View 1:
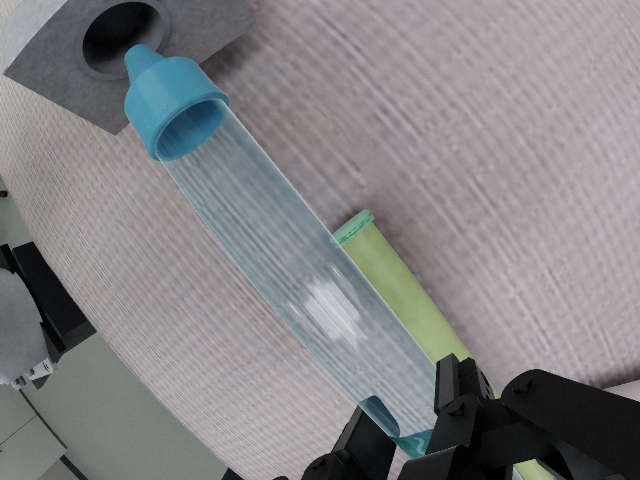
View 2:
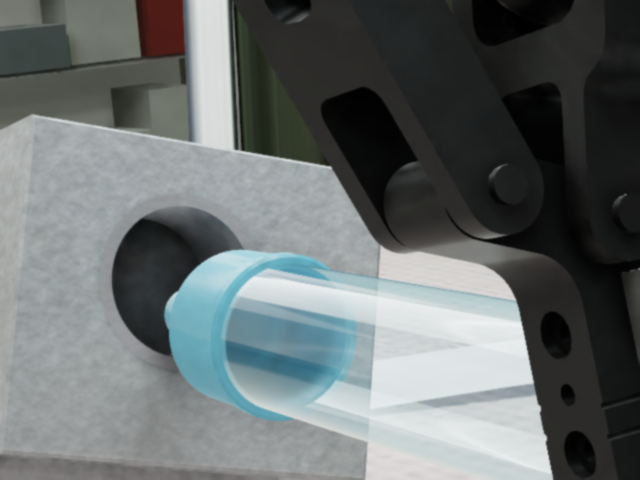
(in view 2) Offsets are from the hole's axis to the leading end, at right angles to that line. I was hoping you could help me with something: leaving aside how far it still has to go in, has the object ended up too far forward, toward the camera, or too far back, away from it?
forward

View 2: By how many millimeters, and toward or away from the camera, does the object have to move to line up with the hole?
2.3 mm away from the camera.

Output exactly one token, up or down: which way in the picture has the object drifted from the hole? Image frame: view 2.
down

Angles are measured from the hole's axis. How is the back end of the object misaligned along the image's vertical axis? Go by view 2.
Tilted down
